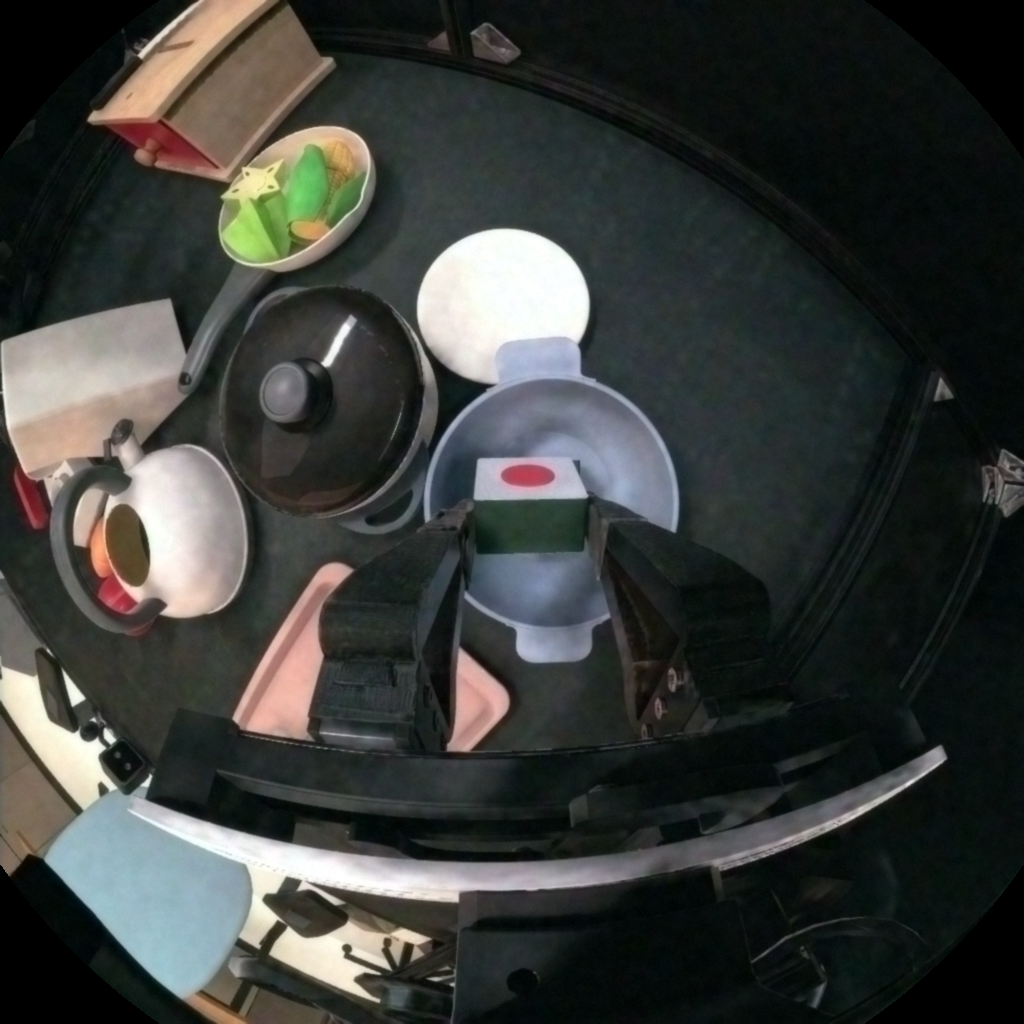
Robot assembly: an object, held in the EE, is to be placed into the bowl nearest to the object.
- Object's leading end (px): (524, 481)
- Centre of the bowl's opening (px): (554, 507)
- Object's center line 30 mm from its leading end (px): (529, 518)
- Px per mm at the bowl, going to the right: 2.2
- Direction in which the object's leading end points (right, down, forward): [-0.03, -0.47, 0.88]

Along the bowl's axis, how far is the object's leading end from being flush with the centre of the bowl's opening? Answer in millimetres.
Hard to tell from nearly end-on: about 12 to 32 mm. A look from the side would settle it.
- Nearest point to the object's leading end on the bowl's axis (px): (557, 513)

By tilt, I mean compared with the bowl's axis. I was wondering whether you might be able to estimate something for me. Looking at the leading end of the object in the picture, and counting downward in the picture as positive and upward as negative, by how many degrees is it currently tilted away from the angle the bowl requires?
-21°

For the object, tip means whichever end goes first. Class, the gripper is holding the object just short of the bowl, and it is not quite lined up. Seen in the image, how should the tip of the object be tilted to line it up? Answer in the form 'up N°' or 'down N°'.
down 21°

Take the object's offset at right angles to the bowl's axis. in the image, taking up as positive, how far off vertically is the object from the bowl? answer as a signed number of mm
+13 mm

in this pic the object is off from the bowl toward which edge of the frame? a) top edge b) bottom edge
a

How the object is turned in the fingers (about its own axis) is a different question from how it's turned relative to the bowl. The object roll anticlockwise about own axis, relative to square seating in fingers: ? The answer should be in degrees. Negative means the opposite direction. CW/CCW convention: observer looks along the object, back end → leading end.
0

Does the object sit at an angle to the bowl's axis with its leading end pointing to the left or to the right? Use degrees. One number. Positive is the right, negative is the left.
-4

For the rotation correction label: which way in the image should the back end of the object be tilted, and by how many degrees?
Left, 4°
